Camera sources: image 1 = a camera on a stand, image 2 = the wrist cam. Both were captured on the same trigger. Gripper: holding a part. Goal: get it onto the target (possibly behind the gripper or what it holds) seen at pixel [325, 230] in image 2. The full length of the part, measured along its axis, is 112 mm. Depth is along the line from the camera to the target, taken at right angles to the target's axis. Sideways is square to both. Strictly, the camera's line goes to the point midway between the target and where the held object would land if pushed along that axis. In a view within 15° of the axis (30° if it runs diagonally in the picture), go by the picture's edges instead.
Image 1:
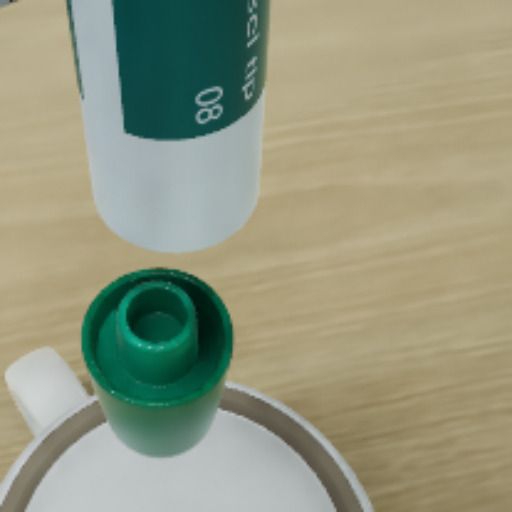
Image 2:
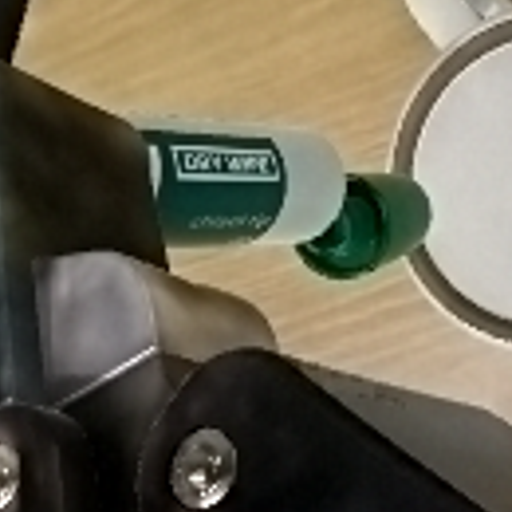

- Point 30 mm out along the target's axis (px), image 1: [150, 161]
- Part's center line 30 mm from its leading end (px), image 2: [180, 182]
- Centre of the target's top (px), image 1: [156, 314]
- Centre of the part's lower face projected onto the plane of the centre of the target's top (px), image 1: [176, 252]
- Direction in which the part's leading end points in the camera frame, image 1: [0.03, 0.64, 0.77]
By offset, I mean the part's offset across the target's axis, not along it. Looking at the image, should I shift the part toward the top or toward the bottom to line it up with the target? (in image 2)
Shift it toward the bottom of the image.
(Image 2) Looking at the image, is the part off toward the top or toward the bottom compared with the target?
It's off toward the top of the image.
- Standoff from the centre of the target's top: 13.9 mm
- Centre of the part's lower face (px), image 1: [176, 187]
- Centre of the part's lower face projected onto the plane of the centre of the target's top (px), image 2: [334, 179]
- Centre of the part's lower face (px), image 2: [294, 184]
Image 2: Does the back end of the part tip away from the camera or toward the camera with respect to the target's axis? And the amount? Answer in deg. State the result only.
Away, 1 degree
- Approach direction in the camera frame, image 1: [0.01, 0.59, 0.81]
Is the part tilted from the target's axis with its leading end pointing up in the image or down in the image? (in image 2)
Down
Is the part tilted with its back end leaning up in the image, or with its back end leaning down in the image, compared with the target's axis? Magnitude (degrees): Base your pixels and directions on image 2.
Up, 4 degrees
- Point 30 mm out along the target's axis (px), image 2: [229, 249]
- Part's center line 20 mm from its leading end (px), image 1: [170, 53]
